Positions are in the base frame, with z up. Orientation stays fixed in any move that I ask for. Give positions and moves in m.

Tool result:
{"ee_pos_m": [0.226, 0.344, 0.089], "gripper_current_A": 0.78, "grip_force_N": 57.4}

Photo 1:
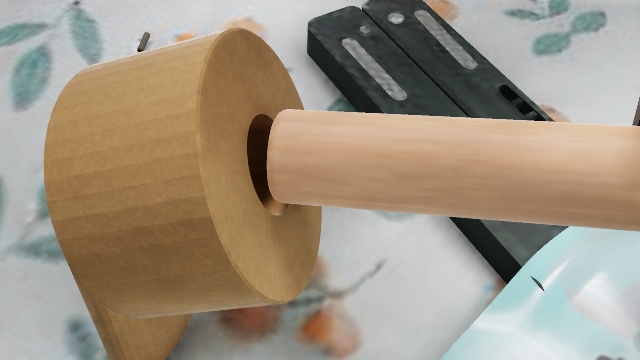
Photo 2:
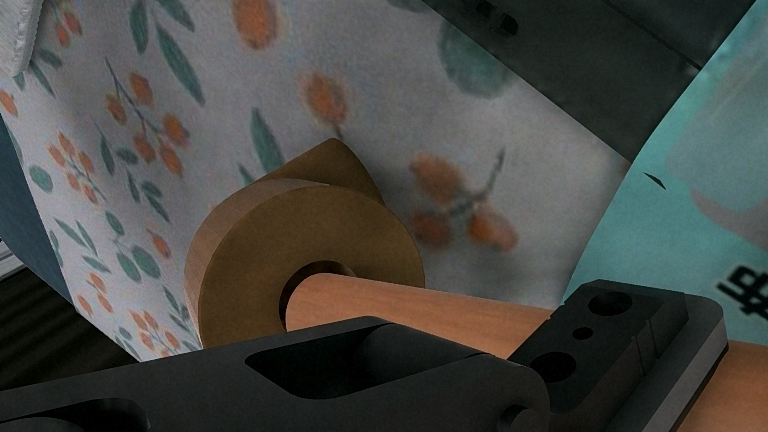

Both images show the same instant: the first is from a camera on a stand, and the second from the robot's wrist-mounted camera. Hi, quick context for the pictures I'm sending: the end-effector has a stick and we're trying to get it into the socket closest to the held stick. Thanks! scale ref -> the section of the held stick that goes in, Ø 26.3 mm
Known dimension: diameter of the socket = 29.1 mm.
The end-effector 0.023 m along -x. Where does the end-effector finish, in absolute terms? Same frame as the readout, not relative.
[0.203, 0.344, 0.089]
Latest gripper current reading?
0.78 A
